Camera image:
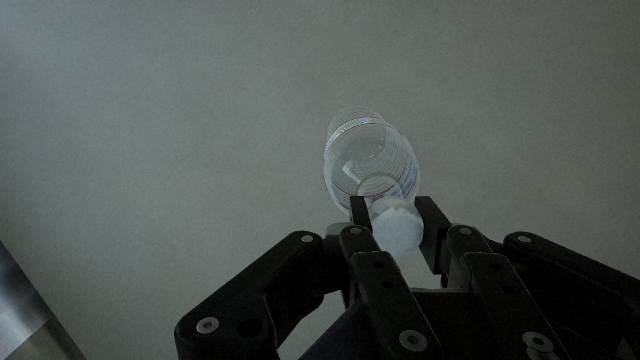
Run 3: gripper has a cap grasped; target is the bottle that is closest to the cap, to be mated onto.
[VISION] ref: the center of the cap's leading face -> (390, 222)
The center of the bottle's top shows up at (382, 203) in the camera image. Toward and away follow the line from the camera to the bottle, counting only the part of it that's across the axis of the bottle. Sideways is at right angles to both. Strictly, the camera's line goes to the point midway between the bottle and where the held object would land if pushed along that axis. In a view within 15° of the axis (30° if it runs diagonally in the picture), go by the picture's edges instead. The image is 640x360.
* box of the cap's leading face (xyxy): [361, 195, 419, 247]
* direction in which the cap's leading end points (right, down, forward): [0.02, -0.33, 0.94]
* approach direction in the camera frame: [0.03, -0.32, 0.95]
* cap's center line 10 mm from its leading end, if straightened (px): (394, 232)
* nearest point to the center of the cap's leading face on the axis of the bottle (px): (385, 211)
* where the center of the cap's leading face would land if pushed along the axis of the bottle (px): (387, 214)
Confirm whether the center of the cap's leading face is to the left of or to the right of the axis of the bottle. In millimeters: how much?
0.4 mm right
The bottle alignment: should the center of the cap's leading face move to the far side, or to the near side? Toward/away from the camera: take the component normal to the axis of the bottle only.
near side
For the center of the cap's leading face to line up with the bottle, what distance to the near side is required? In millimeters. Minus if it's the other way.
6.7
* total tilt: 1.3 degrees
